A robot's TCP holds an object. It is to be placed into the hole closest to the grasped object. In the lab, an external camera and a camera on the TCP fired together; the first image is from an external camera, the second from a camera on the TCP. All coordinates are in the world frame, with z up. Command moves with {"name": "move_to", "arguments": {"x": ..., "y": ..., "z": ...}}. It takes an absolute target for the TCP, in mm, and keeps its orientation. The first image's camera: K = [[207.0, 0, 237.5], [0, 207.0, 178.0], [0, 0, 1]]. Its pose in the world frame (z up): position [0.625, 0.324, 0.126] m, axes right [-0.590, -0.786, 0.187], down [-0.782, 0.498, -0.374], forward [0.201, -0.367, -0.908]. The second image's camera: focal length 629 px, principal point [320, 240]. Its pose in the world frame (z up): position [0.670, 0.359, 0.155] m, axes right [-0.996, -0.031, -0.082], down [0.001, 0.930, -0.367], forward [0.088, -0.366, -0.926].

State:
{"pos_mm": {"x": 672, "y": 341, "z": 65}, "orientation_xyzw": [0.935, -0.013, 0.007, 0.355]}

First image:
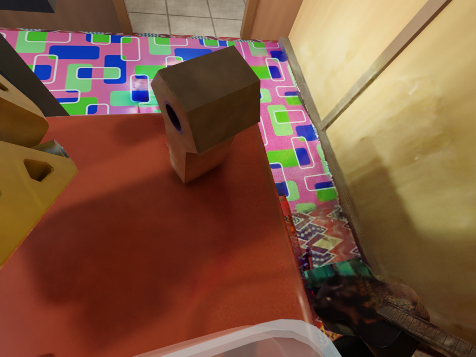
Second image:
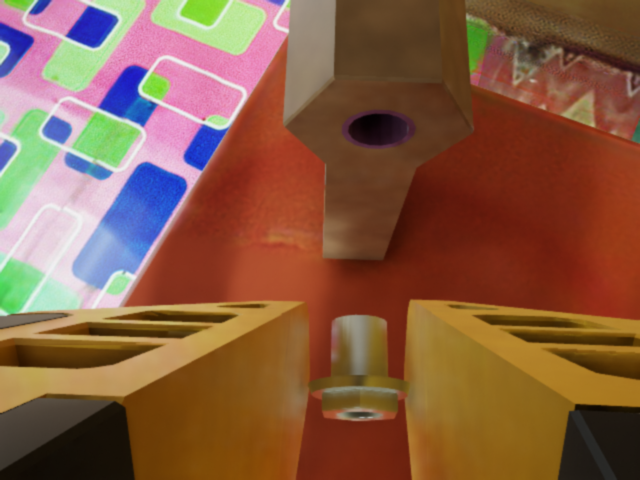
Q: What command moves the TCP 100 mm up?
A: {"name": "move_to", "arguments": {"x": 672, "y": 341, "z": 165}}
